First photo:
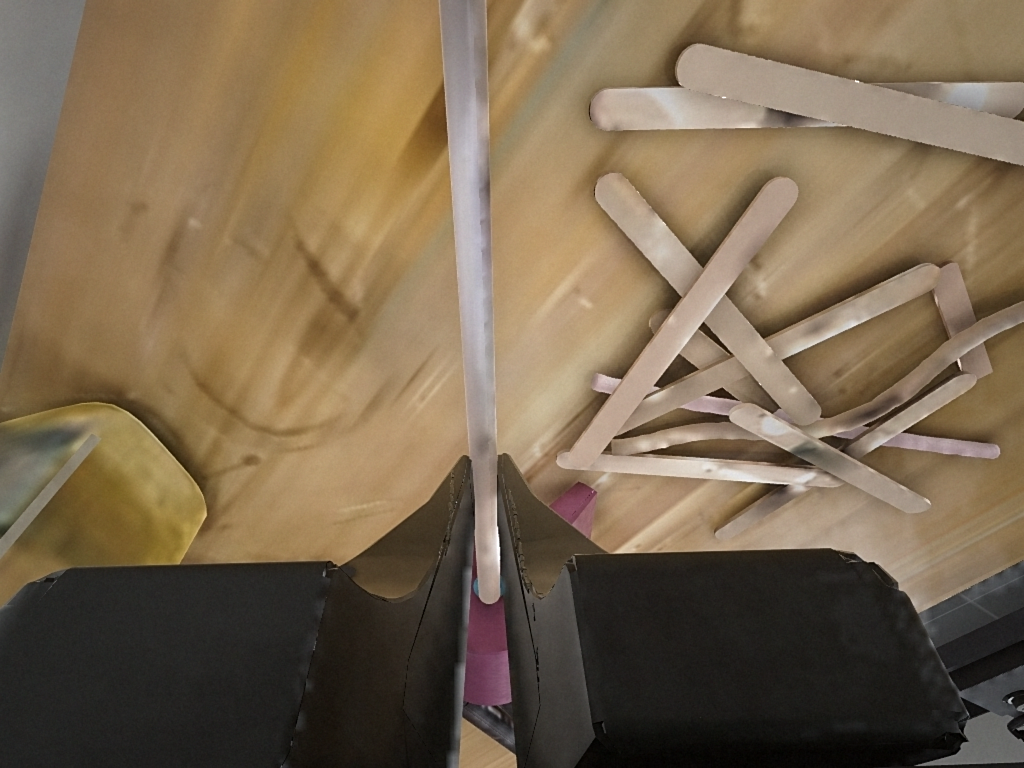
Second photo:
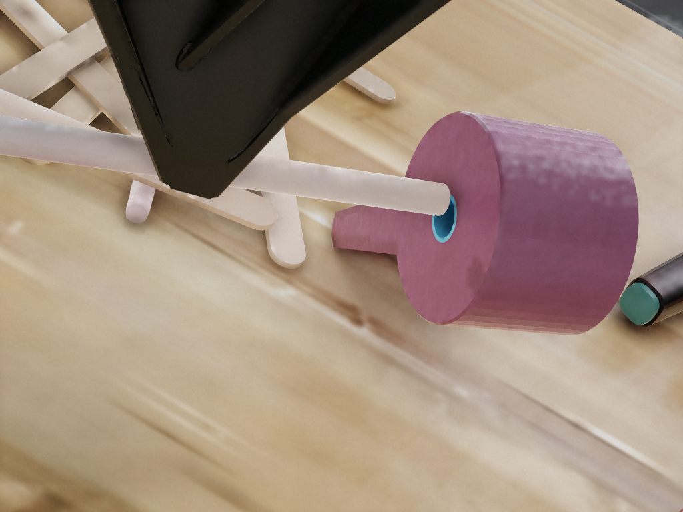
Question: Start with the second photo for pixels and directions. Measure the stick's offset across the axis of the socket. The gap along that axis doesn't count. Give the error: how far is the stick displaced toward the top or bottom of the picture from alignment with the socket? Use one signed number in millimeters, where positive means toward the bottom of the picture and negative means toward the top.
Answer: -3.8 mm
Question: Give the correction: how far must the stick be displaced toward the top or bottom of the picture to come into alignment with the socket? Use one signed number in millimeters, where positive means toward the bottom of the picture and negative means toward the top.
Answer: +3.8 mm
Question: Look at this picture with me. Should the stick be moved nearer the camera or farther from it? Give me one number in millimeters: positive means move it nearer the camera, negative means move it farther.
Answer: -3.4 mm
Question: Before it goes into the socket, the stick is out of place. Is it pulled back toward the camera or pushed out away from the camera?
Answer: Pulled back
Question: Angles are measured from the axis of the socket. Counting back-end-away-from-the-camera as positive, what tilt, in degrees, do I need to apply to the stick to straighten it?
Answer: 1.9 degrees
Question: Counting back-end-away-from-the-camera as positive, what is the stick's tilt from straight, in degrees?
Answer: -1.9 degrees
